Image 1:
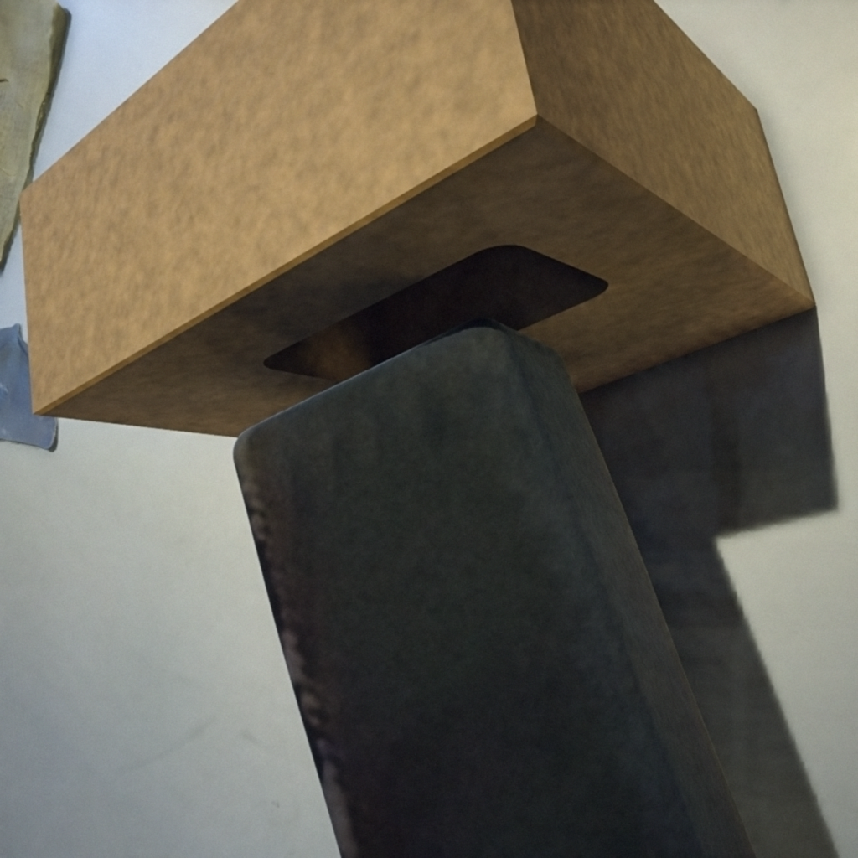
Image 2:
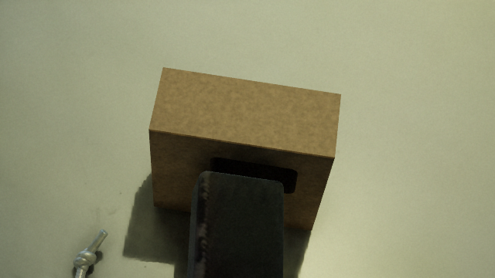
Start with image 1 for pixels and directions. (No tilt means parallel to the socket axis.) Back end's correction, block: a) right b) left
b

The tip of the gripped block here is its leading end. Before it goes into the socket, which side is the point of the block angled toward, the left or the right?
It's angled toward the left.

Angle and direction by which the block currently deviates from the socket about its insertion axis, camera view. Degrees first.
11° clockwise

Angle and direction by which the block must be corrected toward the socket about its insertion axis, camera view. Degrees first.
11° counterclockwise

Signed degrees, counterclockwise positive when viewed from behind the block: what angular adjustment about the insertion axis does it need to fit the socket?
+11

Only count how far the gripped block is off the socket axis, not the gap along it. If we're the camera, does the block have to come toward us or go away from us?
toward us

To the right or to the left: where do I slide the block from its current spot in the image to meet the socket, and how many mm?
To the right, 8.2 mm

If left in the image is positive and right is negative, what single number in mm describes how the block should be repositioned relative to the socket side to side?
-8.2 mm

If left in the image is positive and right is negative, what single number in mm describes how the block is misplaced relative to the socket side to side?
+8.2 mm
